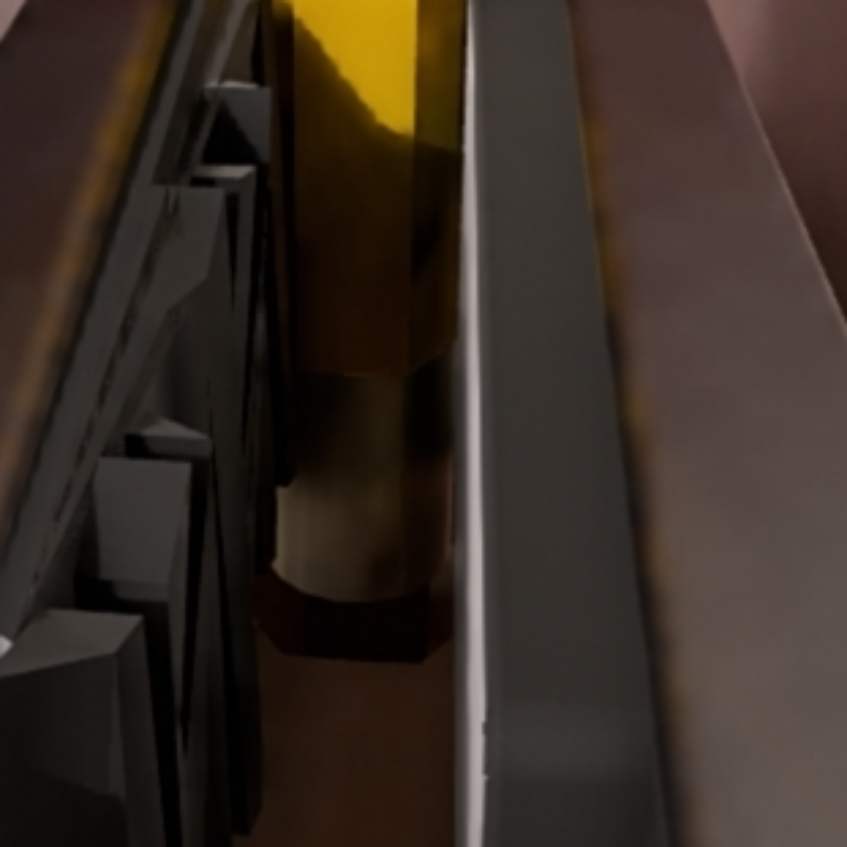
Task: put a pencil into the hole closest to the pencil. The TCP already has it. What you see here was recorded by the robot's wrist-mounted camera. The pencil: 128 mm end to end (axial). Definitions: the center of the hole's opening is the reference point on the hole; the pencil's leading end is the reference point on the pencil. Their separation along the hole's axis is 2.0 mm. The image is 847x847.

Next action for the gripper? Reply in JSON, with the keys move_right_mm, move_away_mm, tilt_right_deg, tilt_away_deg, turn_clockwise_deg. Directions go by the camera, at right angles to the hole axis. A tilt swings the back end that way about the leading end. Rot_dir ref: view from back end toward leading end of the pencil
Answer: {"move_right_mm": 0.1, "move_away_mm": 0.1, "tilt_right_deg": 1, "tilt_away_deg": 0, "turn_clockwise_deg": 0}
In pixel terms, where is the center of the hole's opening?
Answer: (360, 586)
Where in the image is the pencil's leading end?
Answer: (358, 546)
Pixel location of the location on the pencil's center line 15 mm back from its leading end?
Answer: (360, 204)
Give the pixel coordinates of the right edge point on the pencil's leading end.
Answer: (450, 548)
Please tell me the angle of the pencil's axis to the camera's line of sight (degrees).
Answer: 54.3
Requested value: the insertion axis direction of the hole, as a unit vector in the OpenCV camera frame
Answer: [-0.01, 0.88, 0.48]
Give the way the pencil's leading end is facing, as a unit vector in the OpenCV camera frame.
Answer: [0.00, 0.87, 0.49]
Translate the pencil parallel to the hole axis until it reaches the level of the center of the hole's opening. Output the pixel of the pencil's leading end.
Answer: (357, 587)
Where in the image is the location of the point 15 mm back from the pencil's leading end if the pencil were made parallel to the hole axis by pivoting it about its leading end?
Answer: (366, 203)
